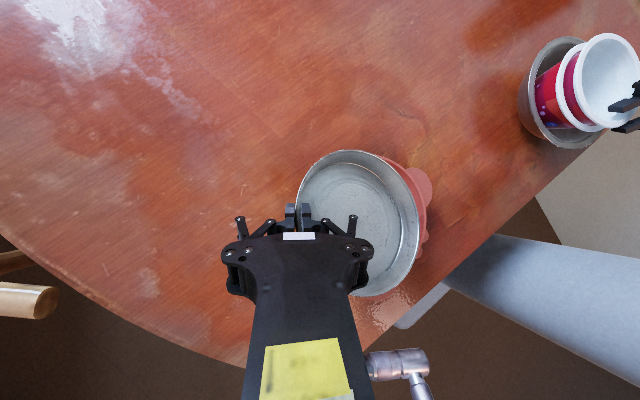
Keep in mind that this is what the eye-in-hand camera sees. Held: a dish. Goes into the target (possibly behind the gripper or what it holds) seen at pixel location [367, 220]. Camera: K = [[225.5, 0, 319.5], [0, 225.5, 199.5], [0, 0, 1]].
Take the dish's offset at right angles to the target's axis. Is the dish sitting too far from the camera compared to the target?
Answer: No

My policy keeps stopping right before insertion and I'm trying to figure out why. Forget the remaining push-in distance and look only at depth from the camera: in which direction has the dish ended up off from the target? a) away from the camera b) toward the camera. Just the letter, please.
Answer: b

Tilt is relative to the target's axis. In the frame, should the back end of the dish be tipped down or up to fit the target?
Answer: down

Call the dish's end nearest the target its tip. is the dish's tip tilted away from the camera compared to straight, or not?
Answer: no

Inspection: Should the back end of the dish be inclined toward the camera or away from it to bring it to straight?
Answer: The back end should be inclined 8° toward the camera.
